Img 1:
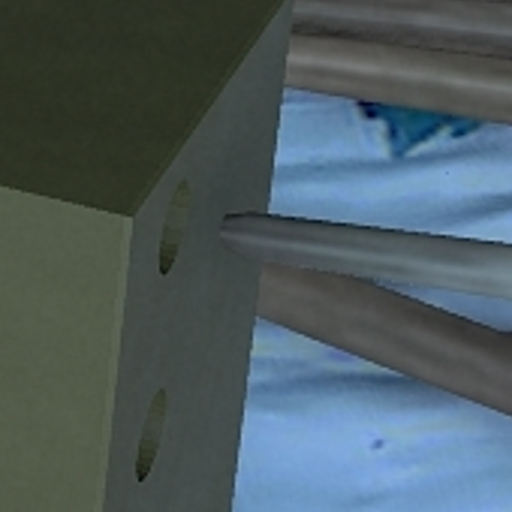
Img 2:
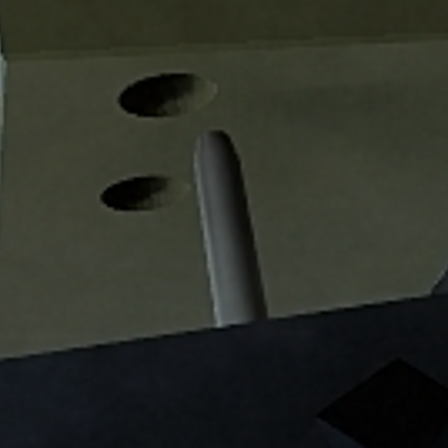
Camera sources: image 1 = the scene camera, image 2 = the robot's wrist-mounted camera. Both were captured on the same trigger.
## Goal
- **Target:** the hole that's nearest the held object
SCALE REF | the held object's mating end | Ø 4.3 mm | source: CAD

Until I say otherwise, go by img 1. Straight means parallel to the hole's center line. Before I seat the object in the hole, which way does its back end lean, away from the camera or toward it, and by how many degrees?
Toward the camera, by 5 degrees.
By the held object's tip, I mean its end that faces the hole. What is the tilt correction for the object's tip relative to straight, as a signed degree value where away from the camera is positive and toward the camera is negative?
-5°
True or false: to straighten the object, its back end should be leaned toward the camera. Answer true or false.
false
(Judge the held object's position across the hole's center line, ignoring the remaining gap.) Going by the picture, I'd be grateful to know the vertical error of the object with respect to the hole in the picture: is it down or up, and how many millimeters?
Up, 0.6 mm
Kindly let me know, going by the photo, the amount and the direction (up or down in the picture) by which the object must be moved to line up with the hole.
Down, 0.6 mm
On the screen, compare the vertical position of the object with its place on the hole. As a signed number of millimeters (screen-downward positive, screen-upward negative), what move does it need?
+0.6 mm
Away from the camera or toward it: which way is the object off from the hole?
away
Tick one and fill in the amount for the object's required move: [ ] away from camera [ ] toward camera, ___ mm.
Toward camera, 3.3 mm
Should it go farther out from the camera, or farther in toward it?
Farther in toward the camera, 3.3 mm.
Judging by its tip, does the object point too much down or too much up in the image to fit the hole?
down
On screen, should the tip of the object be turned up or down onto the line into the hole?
up
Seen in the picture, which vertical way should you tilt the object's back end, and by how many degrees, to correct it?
Down, 5°
